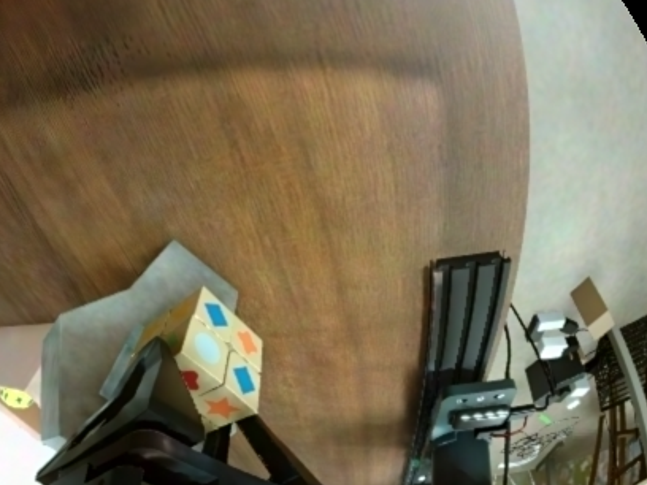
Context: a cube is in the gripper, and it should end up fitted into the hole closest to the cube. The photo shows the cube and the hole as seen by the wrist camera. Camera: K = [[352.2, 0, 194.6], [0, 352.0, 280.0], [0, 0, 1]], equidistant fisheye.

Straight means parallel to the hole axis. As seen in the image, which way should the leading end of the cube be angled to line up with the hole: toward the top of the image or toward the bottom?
top
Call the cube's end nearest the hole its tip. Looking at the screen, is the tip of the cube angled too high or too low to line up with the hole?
Too low
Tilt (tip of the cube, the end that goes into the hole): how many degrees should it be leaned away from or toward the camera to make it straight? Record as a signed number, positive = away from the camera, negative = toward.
13°
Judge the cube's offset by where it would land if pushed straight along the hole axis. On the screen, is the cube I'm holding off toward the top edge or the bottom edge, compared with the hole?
bottom
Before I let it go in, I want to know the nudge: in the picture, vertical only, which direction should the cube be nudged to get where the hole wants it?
Up
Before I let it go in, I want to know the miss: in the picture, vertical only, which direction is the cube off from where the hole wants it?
Down
